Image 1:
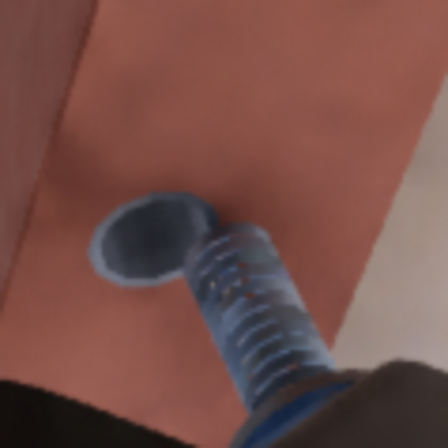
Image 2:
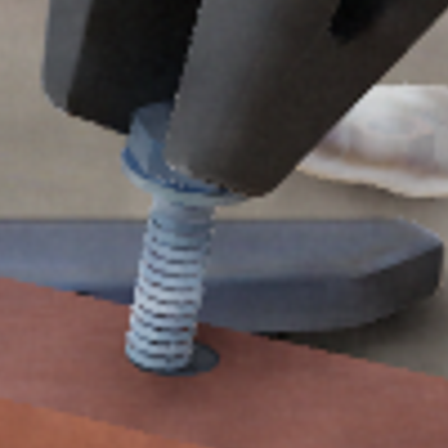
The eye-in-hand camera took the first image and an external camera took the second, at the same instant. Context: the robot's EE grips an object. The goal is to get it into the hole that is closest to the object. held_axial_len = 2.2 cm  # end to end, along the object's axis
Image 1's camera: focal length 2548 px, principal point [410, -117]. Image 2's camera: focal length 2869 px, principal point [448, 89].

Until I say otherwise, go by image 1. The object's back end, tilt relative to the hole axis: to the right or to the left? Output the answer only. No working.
Right
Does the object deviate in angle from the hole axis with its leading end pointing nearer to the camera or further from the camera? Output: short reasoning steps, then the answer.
Leading end at [228, 260]
10 mm back along its center line: [281, 368]
If it were straight, that would be at [273, 386]
The difference has a component of 12.2 px nearer to the camera
At about 10.87 px/mm, that's 12.2 / 10.87 = 1.1 mm
Its back end leans asin(1.1 / 10) = 6° that way, so its leading end points further from the camera
So: Further
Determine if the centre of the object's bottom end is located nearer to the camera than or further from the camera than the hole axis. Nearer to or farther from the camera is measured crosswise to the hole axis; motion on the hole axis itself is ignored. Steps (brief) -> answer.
Image 1: leading end at [228, 260], hole at [154, 240]
Image 2: leading end at [158, 352], hole at [174, 357]
Let g be the gap along the axis, d the offset away from image 1's camera, and s the offset to the right in image 1
s ≈ 3.8 mm
In image 1 it looks 2.6 mm out along the axis: 0.75 g + 0.66 d - 0.01 s = 2.6
In image 2 it looks -1.4 mm across the axis (right is positive): -1.0 d + 0.05 s = -1.4
Solving: g = 2.1 mm, d = 1.6 mm
So: Further
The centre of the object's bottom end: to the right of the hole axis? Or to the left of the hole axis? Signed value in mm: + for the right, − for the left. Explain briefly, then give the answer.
Leading end at [228, 260], hole at [154, 240]
Gap along the axis ≈ 2.1 mm
Pushed straight in, it lands at [219, 235]
Its miss has a component of 62.9 px to the right
Scale that way ≈ 16.69 px/mm
Offset = 62.9 / 16.69 = 3.8 mm
So: +3.8
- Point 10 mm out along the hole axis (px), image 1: [195, 365]
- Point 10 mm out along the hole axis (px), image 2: [179, 251]
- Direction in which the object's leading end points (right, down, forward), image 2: [-0.20, 0.91, 0.37]
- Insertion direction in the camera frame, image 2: [-0.08, 0.95, 0.32]
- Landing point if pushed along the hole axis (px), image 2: [157, 375]
